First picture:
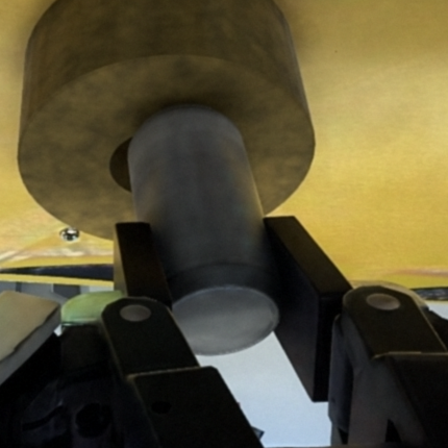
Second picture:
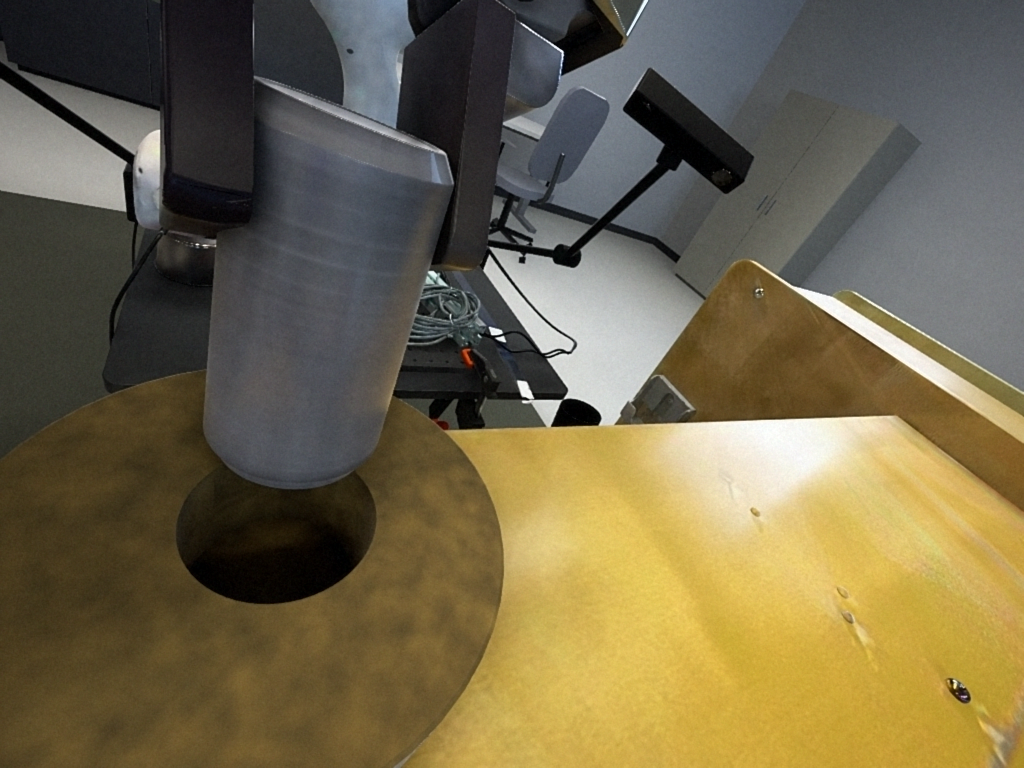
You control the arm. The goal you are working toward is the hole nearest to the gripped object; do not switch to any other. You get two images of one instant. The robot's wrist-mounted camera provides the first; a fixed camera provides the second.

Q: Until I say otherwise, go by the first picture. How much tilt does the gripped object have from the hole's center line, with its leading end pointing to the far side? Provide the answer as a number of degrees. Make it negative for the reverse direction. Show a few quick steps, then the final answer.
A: Leading end at [182, 141]
50 mm back along its center line: [216, 306]
If it were straight, that would be at [200, 324]
The difference has a component of 14.6 px to the near side
At about 2.37 px/mm, that's 14.6 / 2.37 = 6.2 mm
Its back end leans asin(6.2 / 50) = 7° that way, so its leading end points to the far side
=> 7

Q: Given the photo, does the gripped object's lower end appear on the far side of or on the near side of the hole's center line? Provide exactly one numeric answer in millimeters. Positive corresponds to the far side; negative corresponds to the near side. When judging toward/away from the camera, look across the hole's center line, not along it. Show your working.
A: The first picture: leading end at [182, 141], hole at [164, 165]
The second picture: leading end at [295, 441], hole at [286, 515]
Let g be the gap along the axis, d the offset away from the first picture's camera, and s the offset to the right in the first picture
s ≈ 5.1 mm
In the first picture it looks -5.5 mm out along the axis: 0.78 g + 0.63 d - 0.01 s = -5.5
In the second picture it looks 12.7 mm out along the axis: 0.56 g - 0.74 d + 0.36 s = 12.7
Solving: g = 3.0 mm, d = -12.4 mm
=> -12.4

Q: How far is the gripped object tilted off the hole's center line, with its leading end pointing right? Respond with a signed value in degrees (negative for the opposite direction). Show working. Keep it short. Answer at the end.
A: Leading end at [182, 141]
50 mm back along its center line: [216, 306]
If it were straight, that would be at [200, 324]
The difference has a component of 16.9 px right
At about 4.98 px/mm, that's 16.9 / 4.98 = 3.4 mm
Its back end leans asin(3.4 / 50) = 4° that way, so its leading end points left
=> -4
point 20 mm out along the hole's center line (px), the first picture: [168, 228]
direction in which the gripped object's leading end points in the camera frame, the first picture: [-0.04, -0.69, 0.72]
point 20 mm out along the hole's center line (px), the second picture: [302, 430]
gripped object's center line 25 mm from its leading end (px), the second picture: [318, 317]
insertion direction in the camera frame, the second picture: [-0.38, 0.75, 0.55]
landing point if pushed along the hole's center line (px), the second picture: [293, 452]
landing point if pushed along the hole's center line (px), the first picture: [182, 132]

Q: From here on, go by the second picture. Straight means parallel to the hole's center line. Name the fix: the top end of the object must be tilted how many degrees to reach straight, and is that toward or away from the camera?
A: 8 degrees toward the camera

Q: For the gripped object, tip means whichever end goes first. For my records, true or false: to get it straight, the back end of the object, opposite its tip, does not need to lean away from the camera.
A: True
